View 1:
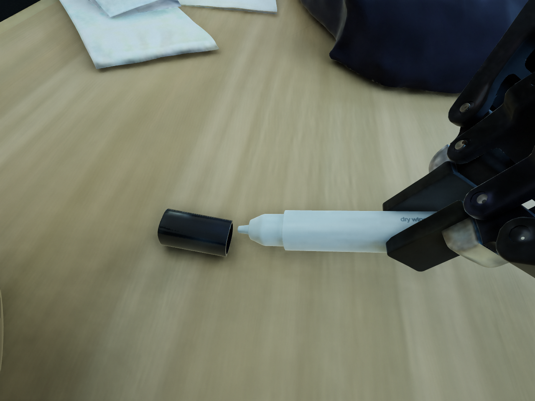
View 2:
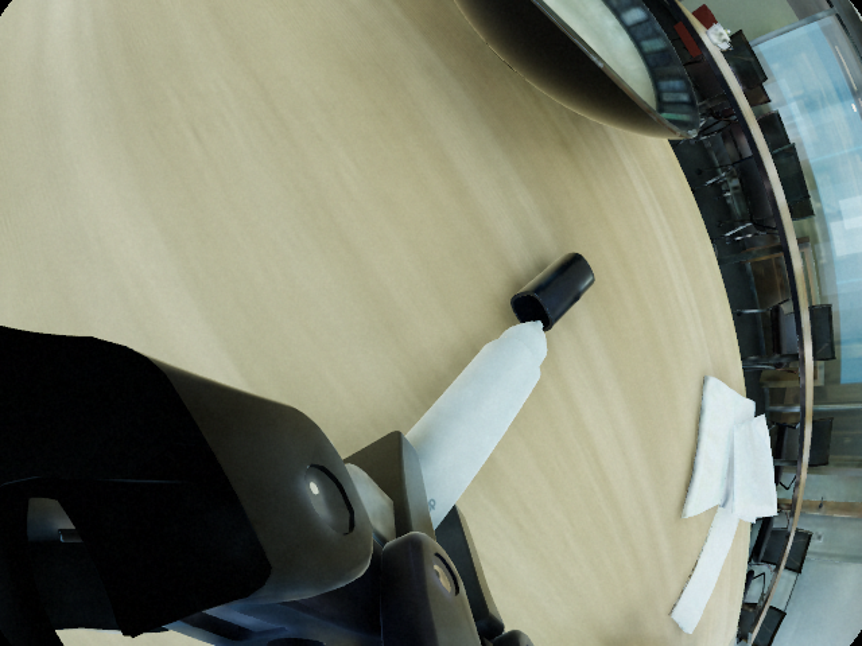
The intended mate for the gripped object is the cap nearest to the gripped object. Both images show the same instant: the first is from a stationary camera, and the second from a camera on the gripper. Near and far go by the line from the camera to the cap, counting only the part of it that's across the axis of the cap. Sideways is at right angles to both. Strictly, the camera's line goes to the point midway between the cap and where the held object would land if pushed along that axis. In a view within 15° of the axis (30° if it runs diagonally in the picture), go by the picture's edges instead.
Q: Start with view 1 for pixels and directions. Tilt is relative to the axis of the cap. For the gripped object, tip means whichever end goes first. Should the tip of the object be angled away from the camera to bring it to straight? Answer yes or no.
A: no

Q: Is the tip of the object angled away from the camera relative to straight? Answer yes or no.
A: yes

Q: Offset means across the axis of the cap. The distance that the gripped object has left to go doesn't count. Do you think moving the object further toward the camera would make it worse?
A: Yes

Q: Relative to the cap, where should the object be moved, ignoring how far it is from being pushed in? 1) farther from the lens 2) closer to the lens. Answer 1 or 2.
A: 1
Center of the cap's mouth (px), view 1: (229, 238)
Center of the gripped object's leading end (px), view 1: (237, 229)
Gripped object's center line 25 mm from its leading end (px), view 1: (285, 230)
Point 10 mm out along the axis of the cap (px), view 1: (248, 242)
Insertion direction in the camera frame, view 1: [-0.98, -0.18, 0.03]
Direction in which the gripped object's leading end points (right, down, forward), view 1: [-0.97, 0.00, 0.23]
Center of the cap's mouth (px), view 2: (530, 313)
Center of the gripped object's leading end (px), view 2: (539, 323)
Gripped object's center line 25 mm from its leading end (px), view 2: (511, 362)
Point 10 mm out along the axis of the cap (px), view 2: (515, 327)
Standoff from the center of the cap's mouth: 3.5 mm
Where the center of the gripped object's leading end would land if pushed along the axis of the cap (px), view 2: (544, 318)
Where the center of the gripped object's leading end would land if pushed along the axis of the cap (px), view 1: (230, 228)
